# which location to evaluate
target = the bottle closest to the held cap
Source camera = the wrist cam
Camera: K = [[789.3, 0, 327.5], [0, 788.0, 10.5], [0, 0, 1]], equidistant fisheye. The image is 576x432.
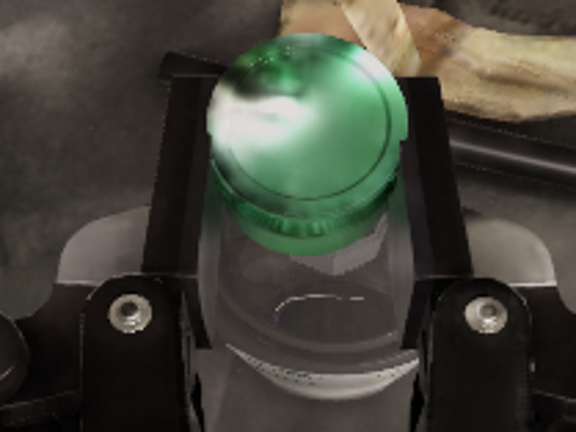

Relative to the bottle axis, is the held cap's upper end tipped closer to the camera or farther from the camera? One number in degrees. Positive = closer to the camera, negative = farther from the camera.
0
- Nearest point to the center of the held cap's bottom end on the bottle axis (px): (333, 151)
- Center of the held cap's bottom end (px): (305, 167)
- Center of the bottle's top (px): (332, 196)
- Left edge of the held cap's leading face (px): (213, 168)
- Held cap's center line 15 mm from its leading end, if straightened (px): (302, 133)
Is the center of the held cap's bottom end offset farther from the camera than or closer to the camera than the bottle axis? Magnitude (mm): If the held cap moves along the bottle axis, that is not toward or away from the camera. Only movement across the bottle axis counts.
Closer, 3 mm
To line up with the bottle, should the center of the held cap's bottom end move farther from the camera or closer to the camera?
Farther
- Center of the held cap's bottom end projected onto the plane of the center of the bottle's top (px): (308, 210)
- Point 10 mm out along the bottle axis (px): (332, 179)
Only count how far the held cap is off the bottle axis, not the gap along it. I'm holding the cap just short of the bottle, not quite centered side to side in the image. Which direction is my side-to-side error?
Leftward.
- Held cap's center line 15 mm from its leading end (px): (305, 133)
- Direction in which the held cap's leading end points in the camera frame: [-0.03, 0.53, 0.85]
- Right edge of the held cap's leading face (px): (397, 165)
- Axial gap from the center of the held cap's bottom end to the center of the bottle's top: 25 mm
